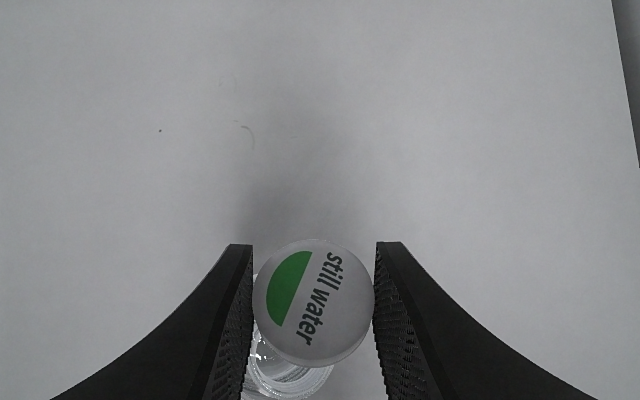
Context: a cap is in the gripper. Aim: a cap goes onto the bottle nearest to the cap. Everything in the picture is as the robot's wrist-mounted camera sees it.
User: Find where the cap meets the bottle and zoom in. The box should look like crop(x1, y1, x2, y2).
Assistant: crop(150, 140, 410, 400)
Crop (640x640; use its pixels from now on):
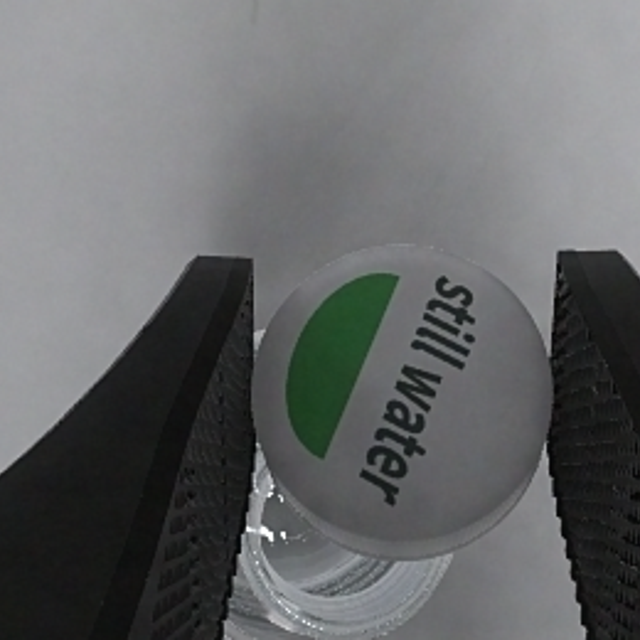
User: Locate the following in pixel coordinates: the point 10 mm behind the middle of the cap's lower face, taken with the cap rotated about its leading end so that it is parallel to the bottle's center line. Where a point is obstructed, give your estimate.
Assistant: x=418, y=413
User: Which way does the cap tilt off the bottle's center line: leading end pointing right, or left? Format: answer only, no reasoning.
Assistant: right
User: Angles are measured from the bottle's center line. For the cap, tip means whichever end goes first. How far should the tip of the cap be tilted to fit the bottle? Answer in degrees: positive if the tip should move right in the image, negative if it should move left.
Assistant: -9°
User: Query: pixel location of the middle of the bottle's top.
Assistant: x=349, y=528
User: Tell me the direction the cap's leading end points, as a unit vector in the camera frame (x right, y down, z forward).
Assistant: [0.00, 0.47, 0.88]
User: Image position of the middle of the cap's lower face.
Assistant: x=402, y=412
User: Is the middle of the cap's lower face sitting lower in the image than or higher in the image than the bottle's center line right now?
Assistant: higher
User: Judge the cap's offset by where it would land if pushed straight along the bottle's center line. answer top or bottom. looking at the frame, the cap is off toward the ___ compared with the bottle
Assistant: top
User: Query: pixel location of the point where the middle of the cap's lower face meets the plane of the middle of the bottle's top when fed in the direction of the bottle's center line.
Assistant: x=379, y=410
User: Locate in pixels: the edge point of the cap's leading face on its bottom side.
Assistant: x=402, y=562
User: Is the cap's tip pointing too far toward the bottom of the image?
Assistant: Yes
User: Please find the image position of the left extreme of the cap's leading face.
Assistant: x=260, y=418
